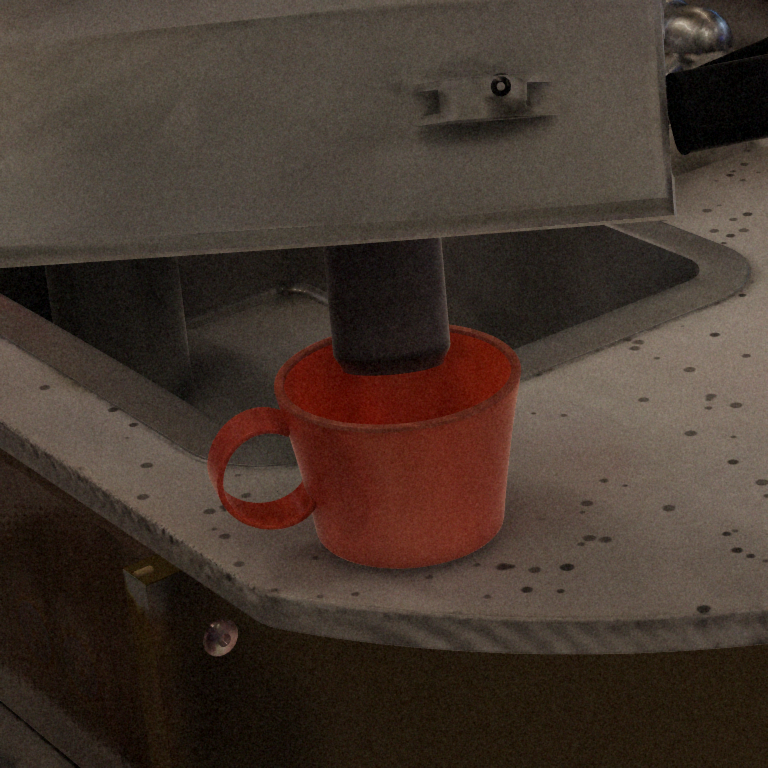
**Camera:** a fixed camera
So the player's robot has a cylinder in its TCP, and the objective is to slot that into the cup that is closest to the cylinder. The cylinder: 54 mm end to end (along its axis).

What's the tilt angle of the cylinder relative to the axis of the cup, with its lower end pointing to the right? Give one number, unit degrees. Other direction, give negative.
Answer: 0.1

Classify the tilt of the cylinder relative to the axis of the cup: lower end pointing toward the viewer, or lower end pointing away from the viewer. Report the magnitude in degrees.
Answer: 15.2° toward

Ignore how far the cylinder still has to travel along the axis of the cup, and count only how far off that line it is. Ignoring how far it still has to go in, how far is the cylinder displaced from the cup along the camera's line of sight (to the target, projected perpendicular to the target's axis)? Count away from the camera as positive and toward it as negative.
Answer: -4.2 mm

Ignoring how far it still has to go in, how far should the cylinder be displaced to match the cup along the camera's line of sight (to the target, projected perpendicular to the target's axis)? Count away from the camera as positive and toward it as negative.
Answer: +4.2 mm

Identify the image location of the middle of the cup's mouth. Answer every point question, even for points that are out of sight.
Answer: (397, 372)

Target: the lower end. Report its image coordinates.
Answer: (393, 366)

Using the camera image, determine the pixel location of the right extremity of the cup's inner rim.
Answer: (511, 362)

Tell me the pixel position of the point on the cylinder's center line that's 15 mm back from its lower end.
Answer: (387, 302)

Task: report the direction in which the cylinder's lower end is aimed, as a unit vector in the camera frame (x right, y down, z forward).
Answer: [0.09, 0.98, 0.17]

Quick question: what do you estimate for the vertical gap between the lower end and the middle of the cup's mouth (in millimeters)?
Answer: 3.7

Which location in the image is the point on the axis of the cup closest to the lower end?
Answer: (395, 358)

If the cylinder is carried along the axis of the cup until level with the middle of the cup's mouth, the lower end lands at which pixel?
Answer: (394, 380)

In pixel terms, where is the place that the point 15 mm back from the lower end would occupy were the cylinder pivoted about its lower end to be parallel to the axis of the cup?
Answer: (388, 307)
